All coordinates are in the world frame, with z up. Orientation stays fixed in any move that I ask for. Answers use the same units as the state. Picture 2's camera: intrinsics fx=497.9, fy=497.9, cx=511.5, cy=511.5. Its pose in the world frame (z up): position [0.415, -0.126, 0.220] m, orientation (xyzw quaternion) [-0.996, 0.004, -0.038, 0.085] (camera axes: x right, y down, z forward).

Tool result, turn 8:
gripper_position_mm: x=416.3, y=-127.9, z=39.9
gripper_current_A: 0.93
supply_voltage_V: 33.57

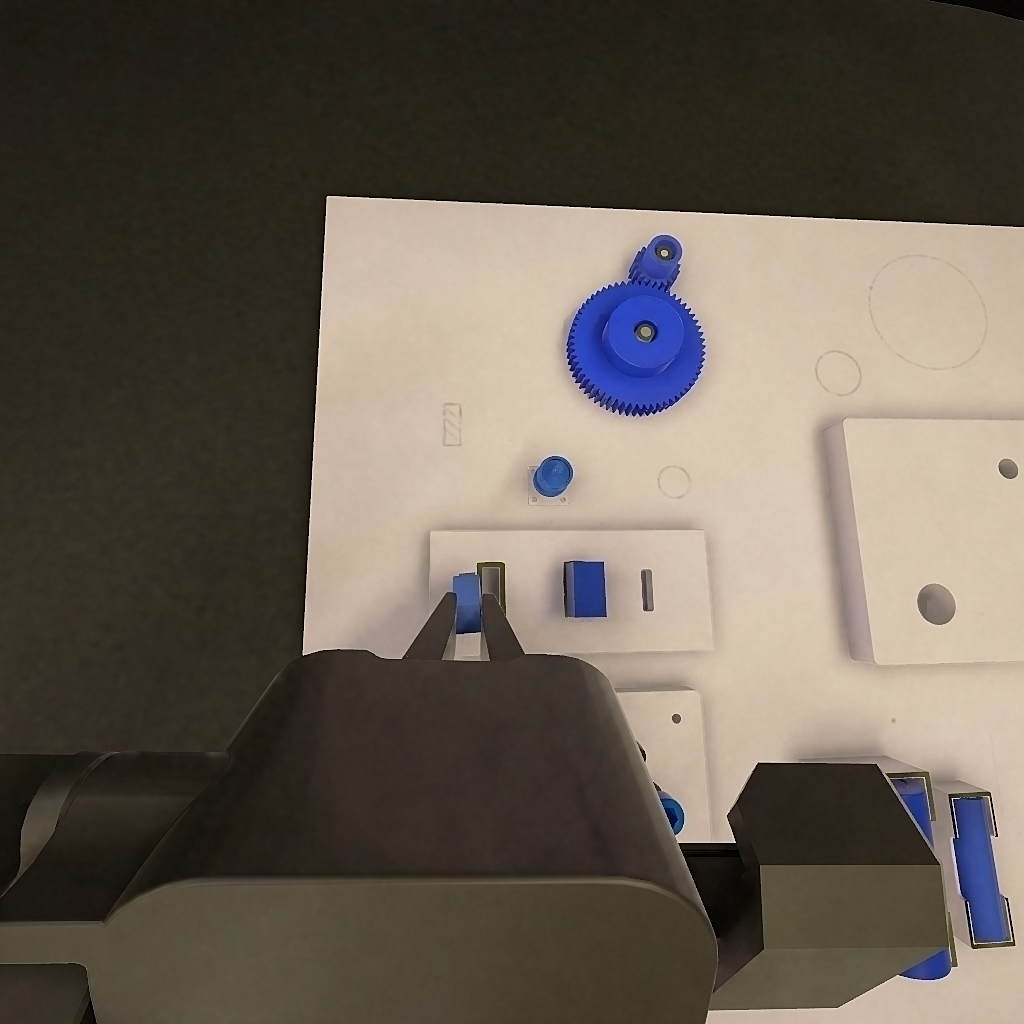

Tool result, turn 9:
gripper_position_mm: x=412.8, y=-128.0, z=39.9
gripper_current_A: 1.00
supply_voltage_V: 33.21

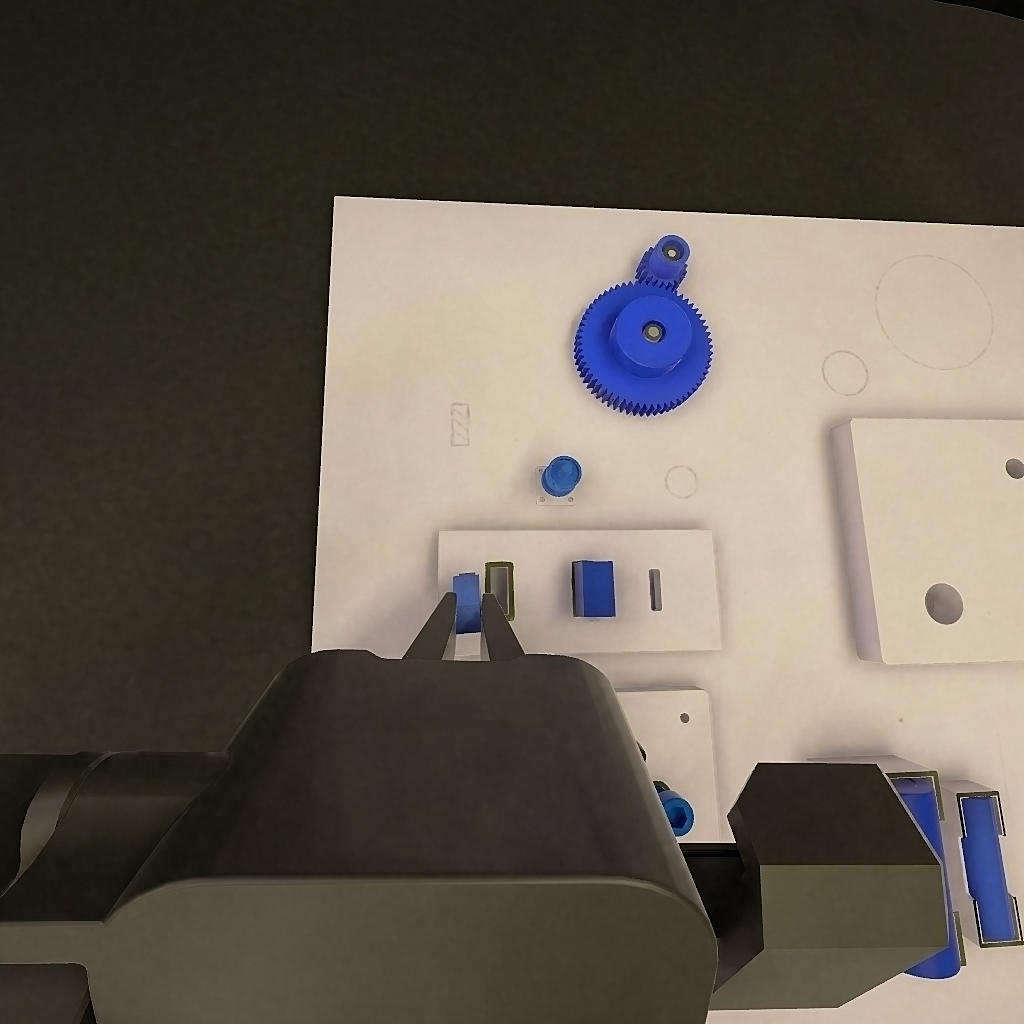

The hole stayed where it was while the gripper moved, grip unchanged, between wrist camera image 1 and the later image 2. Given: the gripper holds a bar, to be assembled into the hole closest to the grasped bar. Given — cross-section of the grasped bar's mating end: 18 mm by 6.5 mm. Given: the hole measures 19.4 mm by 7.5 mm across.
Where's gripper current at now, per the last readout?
1.00 A

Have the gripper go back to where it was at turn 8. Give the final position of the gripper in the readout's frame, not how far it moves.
x=416.3, y=-127.9, z=39.9
